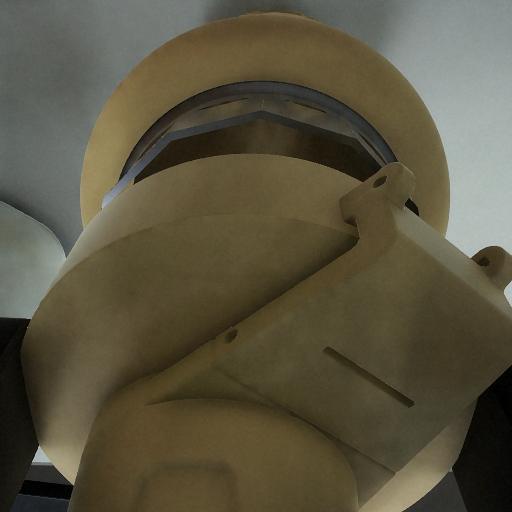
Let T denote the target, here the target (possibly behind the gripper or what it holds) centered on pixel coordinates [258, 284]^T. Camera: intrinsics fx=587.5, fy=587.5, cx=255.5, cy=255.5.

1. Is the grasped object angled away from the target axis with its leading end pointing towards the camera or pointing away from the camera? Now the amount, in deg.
towards, 8.7 deg
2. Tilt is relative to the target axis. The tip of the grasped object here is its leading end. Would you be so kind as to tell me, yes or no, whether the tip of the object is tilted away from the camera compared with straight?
No
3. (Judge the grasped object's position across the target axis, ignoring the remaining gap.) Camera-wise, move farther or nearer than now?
Nearer
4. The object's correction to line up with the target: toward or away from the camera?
Toward
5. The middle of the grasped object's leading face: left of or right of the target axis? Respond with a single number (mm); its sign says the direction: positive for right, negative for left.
-0.3
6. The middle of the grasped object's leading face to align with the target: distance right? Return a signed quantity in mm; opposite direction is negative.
0.3
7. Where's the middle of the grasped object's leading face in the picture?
[252, 333]
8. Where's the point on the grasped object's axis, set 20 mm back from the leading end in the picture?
[245, 416]
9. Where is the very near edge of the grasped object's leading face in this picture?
[267, 152]
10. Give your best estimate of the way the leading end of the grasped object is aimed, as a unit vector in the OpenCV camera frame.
[0.04, -0.53, 0.85]
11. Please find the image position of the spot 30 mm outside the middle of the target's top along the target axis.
[250, 379]
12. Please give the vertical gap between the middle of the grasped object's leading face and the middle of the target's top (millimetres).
5.5 mm
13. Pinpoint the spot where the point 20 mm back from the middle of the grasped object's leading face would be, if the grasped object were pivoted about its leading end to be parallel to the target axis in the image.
[245, 401]
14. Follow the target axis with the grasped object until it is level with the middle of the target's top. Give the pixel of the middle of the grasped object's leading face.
[253, 318]
